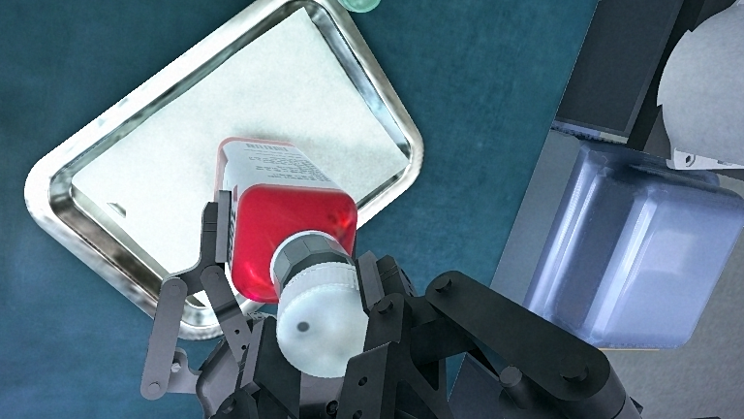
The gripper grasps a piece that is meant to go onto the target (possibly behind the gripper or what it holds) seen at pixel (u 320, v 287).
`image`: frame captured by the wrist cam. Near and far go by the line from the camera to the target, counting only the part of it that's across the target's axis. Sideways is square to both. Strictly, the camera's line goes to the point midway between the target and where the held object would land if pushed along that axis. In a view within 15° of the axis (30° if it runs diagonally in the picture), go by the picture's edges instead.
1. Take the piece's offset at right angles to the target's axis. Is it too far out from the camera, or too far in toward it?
Too far out from the camera, 1.8 mm.
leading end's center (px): (330, 307)
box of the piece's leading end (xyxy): [278, 261, 382, 350]
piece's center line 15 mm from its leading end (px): (333, 330)
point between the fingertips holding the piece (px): (327, 311)
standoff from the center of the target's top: 13.3 mm
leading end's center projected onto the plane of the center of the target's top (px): (321, 291)
